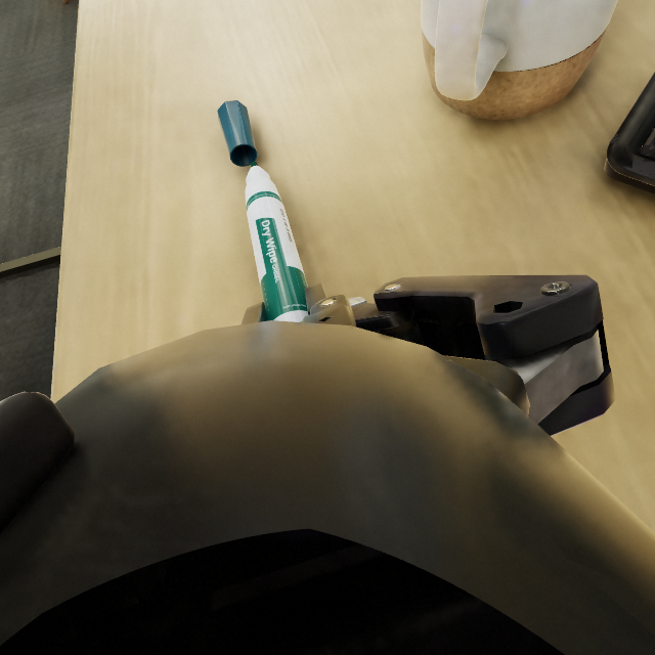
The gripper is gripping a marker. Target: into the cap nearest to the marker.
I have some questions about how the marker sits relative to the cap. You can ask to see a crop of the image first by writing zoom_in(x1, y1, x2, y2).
zoom_in(200, 110, 310, 220)
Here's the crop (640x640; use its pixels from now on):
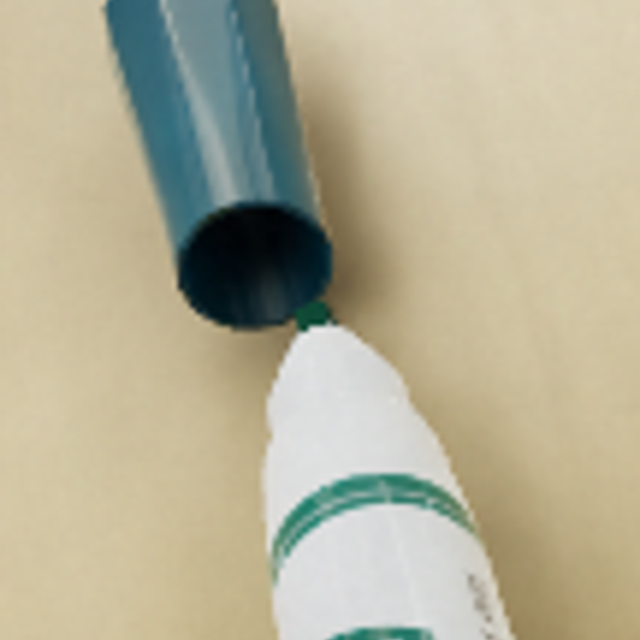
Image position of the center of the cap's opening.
(255, 266)
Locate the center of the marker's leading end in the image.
(318, 318)
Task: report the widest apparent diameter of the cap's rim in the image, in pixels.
143 px
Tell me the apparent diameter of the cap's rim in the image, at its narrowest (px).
117 px
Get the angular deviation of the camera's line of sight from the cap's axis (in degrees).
40°
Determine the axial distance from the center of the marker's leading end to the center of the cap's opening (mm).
6.5 mm
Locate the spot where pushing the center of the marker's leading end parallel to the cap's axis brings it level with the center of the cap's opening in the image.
(304, 270)
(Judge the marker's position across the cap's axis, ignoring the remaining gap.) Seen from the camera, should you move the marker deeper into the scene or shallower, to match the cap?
Shallower
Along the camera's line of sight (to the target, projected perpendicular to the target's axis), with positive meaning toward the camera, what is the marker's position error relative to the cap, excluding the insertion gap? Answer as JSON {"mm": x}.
{"mm": -1.7}
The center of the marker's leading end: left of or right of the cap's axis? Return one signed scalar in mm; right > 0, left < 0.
4.2
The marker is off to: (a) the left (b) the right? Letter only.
b
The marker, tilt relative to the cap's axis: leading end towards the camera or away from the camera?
away
